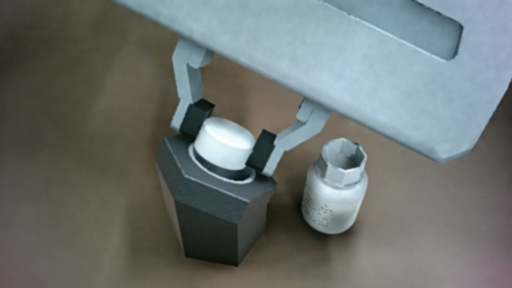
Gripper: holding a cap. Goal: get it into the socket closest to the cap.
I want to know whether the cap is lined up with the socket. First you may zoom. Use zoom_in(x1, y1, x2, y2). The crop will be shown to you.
zoom_in(140, 90, 270, 220)
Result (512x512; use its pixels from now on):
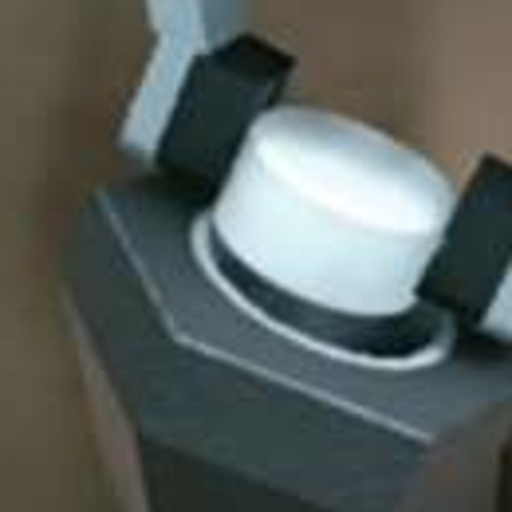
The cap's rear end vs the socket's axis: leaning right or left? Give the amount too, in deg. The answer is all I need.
0.8° left
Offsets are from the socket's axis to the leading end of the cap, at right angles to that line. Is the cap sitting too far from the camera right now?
Yes
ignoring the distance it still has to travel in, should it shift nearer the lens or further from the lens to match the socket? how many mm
nearer the lens, 4.1 mm
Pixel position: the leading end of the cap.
[317, 252]
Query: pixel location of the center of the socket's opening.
[326, 279]
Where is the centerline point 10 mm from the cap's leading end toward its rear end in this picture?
[346, 189]
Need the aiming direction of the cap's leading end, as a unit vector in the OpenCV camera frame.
[-0.41, 0.83, 0.37]
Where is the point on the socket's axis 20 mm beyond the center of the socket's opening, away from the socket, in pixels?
[388, 152]
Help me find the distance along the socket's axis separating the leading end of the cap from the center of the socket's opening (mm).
1.0
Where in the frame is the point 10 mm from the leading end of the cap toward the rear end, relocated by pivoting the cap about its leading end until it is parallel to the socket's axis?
[347, 190]
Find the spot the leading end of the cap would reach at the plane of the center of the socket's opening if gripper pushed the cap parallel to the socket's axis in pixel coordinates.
[314, 258]
